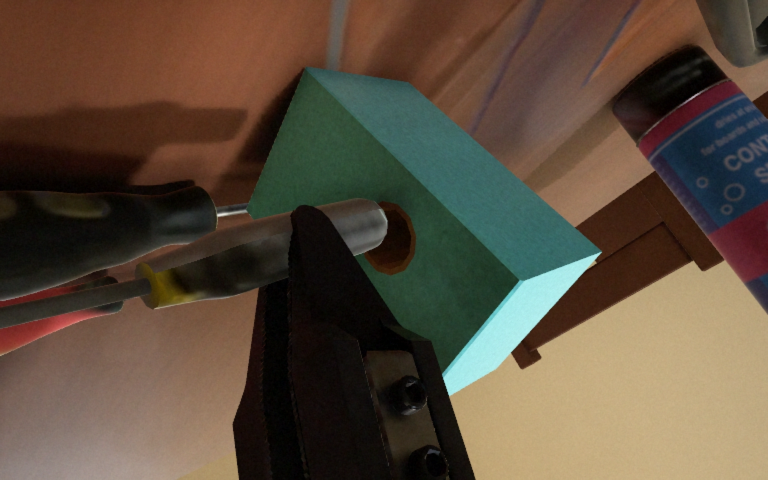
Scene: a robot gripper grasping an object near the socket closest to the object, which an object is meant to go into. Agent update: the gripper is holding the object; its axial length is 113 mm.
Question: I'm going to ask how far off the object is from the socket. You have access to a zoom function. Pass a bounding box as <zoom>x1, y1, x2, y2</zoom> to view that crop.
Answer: <zoom>160, 50, 440, 330</zoom>
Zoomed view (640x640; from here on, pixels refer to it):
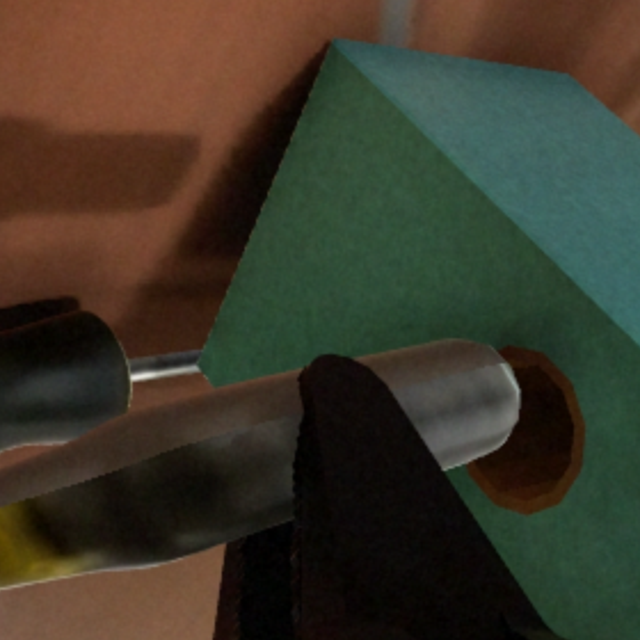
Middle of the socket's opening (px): (518, 430)
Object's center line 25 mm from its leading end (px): (304, 440)
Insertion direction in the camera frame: [0.66, -0.12, 0.74]
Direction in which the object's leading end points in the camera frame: [0.62, -0.19, 0.76]
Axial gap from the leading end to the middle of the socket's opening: 5.0 mm
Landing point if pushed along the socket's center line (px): (517, 388)

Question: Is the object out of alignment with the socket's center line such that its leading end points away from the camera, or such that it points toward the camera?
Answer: Away

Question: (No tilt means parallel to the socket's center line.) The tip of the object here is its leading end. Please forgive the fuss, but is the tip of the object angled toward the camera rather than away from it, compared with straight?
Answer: No

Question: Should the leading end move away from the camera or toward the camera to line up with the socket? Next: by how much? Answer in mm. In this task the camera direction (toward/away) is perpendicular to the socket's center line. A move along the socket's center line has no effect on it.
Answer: Away, 0.8 mm

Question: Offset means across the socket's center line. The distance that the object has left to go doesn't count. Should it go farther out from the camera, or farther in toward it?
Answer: Farther out from the camera, 0.8 mm.

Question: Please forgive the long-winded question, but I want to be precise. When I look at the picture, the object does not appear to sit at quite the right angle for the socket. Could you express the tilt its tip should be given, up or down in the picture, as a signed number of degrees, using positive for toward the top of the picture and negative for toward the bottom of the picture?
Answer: -4°

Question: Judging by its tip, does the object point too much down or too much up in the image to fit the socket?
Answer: up

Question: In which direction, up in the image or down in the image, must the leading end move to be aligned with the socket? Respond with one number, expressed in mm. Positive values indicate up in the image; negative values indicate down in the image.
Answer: -4.4

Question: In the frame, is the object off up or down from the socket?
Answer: up
